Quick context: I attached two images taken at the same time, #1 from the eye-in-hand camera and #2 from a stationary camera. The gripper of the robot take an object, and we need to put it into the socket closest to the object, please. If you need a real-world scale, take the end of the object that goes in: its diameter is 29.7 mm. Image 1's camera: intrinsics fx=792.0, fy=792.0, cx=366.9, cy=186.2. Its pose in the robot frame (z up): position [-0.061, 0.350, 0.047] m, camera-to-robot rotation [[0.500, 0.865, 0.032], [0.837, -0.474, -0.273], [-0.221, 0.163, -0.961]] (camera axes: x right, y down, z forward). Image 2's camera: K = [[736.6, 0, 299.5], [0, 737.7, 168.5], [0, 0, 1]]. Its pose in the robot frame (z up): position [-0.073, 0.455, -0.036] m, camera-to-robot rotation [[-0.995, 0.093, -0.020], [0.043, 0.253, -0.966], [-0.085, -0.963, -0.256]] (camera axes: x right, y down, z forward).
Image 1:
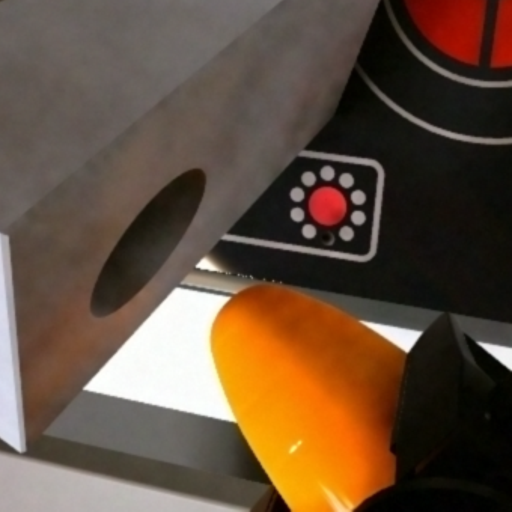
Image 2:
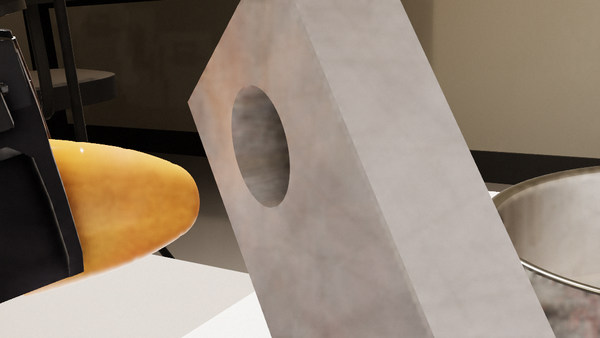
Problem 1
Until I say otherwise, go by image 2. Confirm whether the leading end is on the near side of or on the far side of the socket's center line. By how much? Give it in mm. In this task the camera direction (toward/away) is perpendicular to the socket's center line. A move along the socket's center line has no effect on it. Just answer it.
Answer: Far side, 9.6 mm
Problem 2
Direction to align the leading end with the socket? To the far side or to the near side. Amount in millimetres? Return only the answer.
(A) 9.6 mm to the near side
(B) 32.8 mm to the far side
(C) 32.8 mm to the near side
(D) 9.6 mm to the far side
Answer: A
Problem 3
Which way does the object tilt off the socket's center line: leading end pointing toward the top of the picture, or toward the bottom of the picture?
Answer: Down
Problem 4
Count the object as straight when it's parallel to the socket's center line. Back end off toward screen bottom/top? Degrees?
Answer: Toward screen top, 7°
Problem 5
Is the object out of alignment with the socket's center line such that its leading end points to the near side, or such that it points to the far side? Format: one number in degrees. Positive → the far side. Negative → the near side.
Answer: -9
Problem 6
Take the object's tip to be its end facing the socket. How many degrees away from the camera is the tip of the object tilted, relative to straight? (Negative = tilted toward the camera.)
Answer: -9°
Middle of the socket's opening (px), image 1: [151, 242]
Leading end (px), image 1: [228, 301]
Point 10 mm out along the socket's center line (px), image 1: [198, 274]
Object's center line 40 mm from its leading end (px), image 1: [380, 456]
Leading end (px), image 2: [198, 197]
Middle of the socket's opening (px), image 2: [258, 146]
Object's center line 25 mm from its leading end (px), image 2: [95, 208]
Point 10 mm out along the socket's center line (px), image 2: [222, 154]
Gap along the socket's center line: 14.9 mm
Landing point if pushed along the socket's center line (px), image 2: [251, 184]
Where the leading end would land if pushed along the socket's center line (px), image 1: [164, 257]
